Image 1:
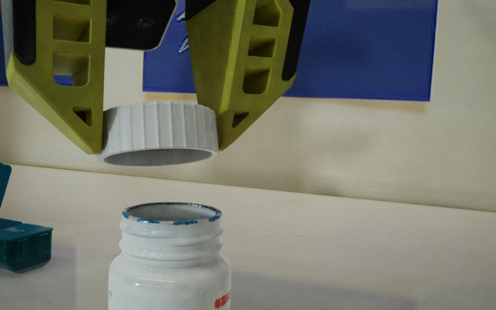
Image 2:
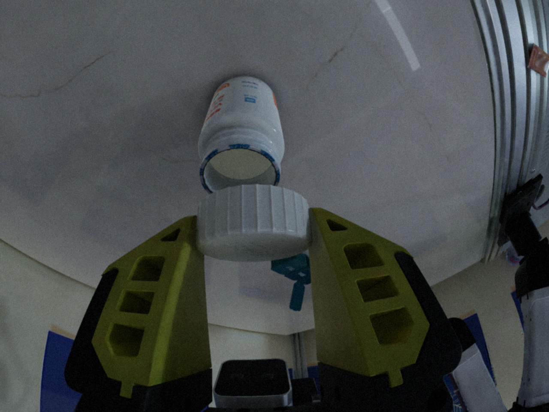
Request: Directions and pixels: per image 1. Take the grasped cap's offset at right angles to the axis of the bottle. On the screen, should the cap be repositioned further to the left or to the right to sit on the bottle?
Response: It should be repositioned further to the right.
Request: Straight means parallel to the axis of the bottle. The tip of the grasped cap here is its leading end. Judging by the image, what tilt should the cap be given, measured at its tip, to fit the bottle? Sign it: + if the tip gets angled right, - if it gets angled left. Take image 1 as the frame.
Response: -5°
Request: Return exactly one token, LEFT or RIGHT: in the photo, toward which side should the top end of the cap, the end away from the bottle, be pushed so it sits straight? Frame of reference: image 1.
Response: RIGHT
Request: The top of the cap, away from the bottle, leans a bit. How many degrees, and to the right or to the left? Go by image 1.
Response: 5° to the left
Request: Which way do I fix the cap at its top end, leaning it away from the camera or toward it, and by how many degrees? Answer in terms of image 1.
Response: Toward the camera, 15°
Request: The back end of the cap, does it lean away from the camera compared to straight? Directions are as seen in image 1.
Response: Yes
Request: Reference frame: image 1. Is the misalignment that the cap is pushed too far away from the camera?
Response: No
